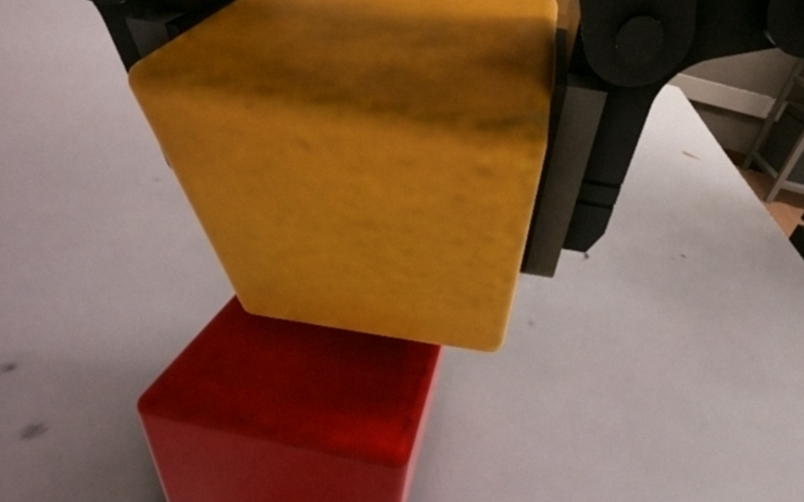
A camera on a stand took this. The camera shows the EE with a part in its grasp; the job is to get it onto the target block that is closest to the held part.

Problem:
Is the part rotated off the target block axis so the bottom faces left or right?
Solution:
Right
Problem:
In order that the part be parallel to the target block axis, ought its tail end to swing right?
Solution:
Yes
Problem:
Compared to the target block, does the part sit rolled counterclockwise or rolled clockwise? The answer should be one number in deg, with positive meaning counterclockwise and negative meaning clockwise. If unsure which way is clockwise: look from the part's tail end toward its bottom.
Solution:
1
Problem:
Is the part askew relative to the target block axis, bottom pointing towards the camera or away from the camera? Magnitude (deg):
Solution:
12 deg away
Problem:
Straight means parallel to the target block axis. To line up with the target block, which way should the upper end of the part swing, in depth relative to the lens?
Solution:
Away from the lens
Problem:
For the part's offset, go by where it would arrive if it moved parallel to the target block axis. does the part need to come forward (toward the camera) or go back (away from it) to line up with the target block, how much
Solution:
forward, 9.4 mm
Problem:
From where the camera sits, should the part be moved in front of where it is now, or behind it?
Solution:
in front
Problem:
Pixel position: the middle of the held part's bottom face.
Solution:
(406, 242)
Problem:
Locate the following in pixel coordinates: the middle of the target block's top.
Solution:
(329, 329)
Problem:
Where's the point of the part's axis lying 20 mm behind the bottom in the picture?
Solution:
(401, 170)
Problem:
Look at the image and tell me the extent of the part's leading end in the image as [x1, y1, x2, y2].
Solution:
[242, 160, 521, 358]
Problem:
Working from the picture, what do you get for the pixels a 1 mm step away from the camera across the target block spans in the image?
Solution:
3.6
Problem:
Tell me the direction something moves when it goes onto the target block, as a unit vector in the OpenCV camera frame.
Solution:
[-0.21, 0.84, 0.51]
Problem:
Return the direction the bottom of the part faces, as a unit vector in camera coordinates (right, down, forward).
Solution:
[-0.11, 0.71, 0.70]
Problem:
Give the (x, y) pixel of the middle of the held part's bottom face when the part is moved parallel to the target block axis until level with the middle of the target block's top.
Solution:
(399, 299)
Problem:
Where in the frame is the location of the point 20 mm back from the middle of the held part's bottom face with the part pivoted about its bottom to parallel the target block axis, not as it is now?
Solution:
(416, 158)
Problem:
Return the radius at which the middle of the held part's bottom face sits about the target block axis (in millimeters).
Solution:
17.1
